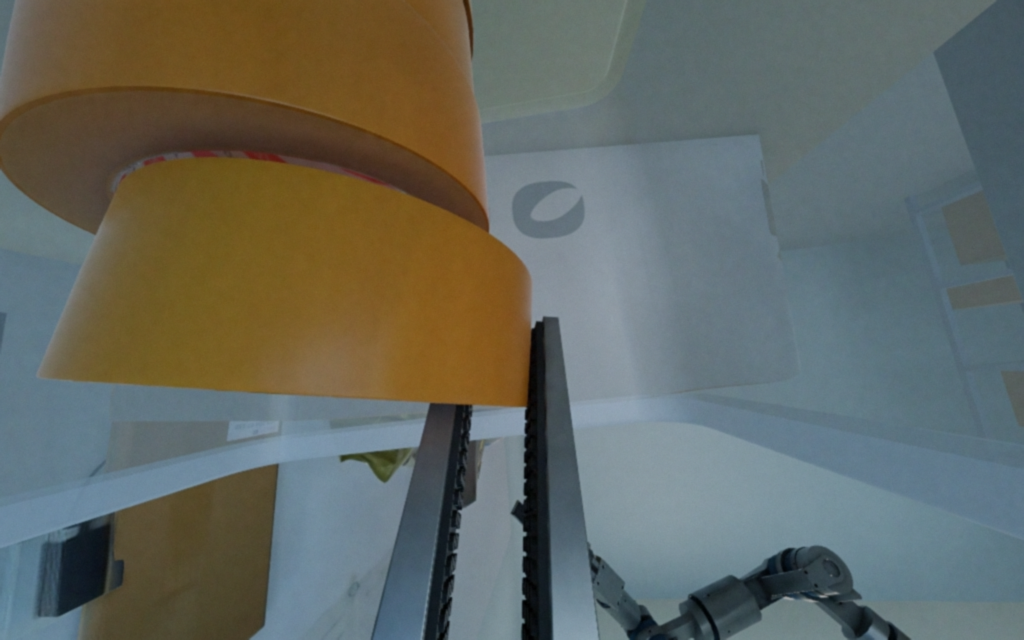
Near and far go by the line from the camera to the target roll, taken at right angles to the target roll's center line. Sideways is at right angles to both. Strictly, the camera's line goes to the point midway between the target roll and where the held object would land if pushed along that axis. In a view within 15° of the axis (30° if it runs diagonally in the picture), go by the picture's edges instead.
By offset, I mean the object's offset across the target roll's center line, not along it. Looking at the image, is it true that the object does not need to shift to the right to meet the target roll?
Yes
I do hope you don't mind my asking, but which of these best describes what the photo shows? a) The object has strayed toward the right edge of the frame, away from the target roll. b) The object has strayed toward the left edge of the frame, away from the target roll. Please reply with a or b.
a
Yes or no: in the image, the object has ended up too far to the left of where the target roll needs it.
No
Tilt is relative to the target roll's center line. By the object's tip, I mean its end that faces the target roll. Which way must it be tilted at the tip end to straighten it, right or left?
left
